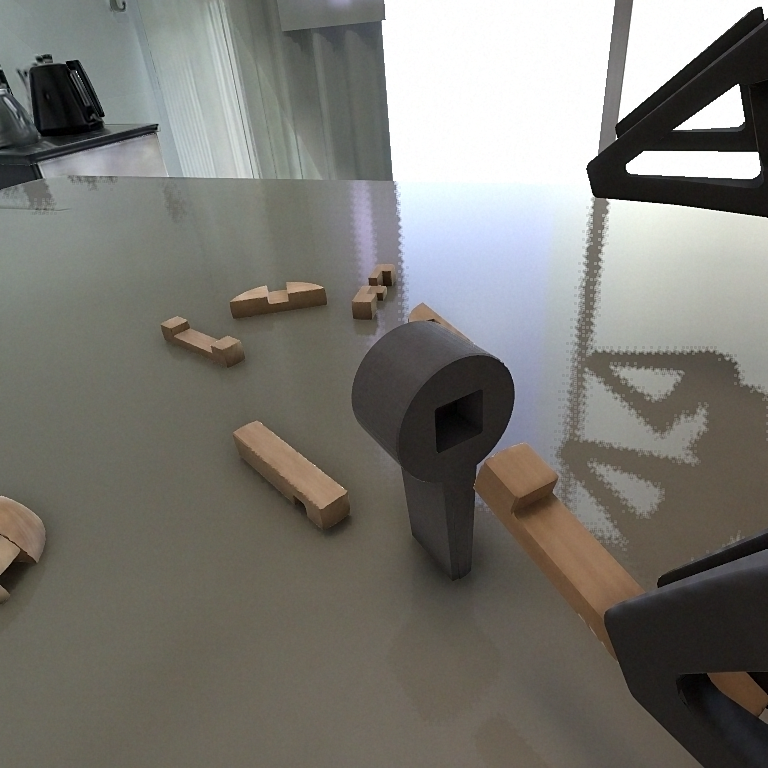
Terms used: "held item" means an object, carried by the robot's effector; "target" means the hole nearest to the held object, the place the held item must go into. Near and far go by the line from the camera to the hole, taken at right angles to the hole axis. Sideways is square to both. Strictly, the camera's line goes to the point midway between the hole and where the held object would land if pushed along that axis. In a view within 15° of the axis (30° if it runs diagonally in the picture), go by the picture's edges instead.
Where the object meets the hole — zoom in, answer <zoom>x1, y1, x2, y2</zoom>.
<zoom>320, 330, 630, 640</zoom>
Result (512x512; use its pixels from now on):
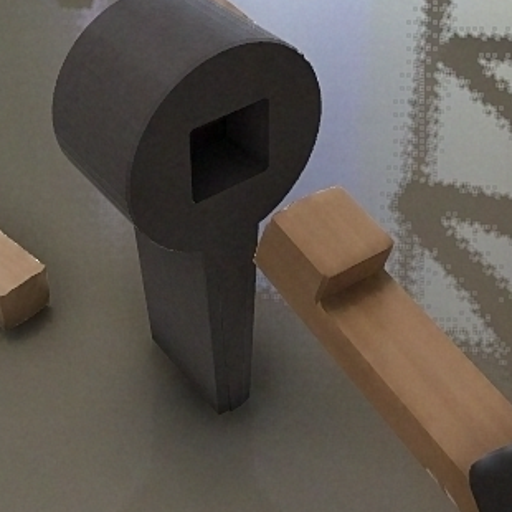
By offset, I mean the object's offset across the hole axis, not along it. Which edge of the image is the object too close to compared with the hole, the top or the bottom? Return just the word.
bottom
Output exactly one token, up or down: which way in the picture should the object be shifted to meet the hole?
up
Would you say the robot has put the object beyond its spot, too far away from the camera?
No
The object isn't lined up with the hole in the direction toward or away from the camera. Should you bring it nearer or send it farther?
Farther
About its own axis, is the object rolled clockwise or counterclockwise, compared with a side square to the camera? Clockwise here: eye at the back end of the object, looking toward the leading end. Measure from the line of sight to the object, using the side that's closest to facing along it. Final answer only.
Clockwise
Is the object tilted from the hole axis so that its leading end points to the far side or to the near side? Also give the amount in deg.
11 deg to the near side
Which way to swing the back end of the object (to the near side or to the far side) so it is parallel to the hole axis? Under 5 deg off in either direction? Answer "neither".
Near side
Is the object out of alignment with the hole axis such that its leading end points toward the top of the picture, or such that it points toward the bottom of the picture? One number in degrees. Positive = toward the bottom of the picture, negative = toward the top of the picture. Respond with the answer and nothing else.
-9
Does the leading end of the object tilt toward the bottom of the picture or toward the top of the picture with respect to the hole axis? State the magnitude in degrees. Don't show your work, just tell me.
9 deg up
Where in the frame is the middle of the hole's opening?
(230, 151)
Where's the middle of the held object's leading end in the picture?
(290, 217)
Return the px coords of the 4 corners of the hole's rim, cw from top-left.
(188, 131), (268, 96), (268, 169), (192, 205)
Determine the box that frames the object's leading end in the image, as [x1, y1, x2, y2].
[248, 175, 333, 258]
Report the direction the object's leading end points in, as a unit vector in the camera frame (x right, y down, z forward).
[-0.51, -0.62, 0.60]
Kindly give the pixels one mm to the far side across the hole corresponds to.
4.6
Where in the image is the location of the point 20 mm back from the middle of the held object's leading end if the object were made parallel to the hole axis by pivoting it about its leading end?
(408, 312)
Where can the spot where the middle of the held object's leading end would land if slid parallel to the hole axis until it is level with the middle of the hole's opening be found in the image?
(216, 158)
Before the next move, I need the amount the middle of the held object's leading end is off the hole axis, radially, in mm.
2.5
